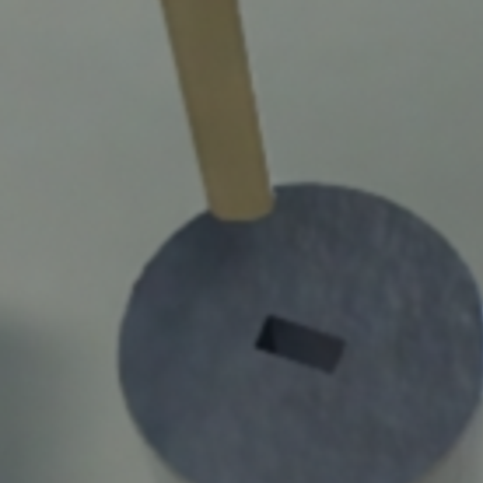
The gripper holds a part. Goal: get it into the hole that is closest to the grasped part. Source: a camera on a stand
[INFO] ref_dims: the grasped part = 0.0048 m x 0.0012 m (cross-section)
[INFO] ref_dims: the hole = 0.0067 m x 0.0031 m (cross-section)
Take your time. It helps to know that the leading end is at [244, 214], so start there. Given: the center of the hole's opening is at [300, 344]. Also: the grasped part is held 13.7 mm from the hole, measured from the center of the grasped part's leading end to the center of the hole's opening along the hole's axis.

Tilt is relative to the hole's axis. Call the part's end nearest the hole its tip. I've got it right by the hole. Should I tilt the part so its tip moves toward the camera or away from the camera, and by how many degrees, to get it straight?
Tip away from the camera, 2°
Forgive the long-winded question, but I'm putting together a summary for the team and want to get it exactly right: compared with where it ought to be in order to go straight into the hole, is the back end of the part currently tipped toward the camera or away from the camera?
Away
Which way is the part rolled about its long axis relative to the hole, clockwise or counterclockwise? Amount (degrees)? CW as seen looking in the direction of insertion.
Counterclockwise, 25 degrees
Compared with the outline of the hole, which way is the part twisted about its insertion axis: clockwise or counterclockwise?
It's twisted counterclockwise.
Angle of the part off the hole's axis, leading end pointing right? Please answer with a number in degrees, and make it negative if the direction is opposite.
1
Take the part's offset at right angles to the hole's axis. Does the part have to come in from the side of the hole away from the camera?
Yes
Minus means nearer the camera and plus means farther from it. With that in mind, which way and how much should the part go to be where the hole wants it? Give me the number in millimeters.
-5.4 mm
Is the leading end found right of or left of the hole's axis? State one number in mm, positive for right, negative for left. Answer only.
-2.8
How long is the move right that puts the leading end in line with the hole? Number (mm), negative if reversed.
2.8
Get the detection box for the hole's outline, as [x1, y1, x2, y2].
[253, 314, 347, 374]
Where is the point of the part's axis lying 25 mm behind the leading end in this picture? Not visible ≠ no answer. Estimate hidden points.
[206, 32]
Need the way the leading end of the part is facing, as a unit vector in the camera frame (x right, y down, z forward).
[0.25, 0.42, 0.87]
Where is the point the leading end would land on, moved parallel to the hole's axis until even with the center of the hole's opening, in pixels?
[256, 288]
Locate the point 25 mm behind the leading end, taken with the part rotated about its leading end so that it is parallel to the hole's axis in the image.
[216, 43]
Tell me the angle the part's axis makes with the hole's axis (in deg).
2 degrees
